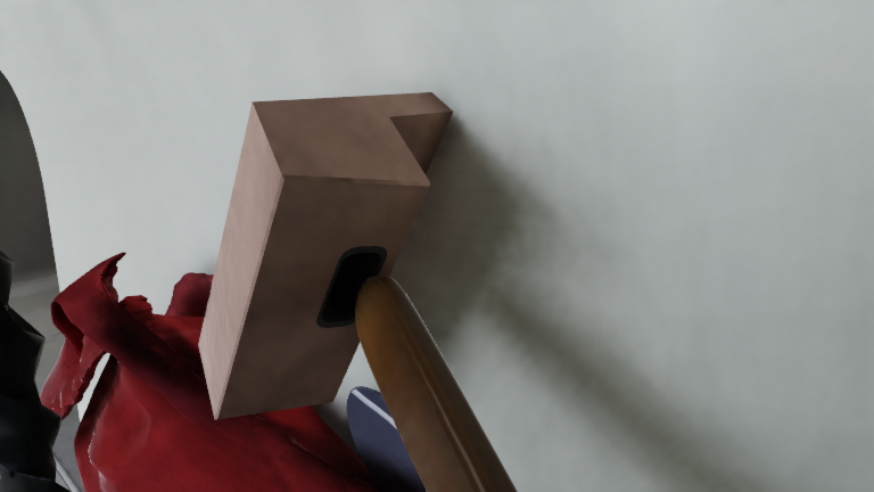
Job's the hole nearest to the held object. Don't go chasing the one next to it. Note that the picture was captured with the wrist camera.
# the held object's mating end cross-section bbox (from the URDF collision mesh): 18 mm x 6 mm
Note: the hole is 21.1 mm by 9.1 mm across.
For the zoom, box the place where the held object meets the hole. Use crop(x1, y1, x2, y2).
crop(190, 162, 520, 492)
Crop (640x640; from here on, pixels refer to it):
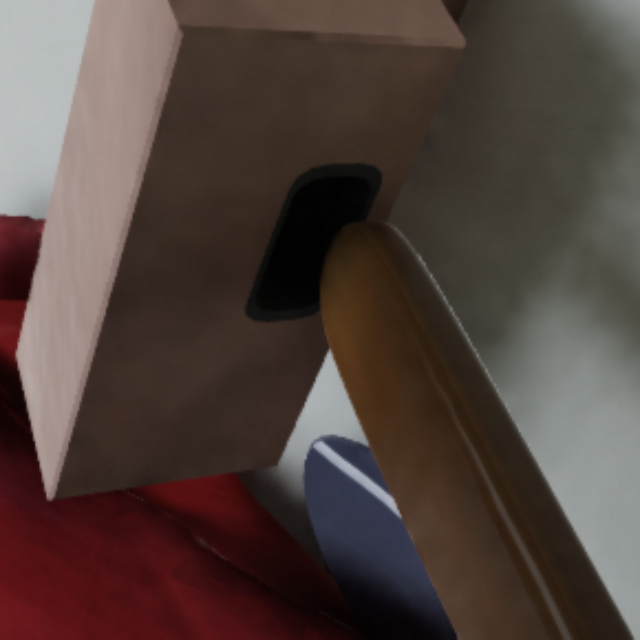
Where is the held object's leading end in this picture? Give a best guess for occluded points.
(345,246)
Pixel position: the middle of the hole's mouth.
(311,246)
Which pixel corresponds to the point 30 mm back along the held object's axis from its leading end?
(449,461)
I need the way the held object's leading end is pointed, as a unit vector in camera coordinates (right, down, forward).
[-0.40, -0.63, 0.67]
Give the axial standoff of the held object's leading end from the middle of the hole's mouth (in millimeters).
1.0 mm
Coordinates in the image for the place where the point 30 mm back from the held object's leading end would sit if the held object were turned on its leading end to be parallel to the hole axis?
(449,473)
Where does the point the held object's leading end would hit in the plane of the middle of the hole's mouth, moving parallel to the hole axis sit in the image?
(342,240)
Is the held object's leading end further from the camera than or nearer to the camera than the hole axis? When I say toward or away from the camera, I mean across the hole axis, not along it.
Further
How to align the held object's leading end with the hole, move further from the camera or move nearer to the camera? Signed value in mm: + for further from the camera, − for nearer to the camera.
-1.2
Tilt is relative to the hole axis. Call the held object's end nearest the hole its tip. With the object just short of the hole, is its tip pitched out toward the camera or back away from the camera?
Back away from the camera
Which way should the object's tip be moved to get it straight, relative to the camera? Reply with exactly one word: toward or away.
toward
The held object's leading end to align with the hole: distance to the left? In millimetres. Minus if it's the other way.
3.3
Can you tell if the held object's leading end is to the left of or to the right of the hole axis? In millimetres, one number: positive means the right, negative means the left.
3.3
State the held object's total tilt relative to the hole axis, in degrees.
4°
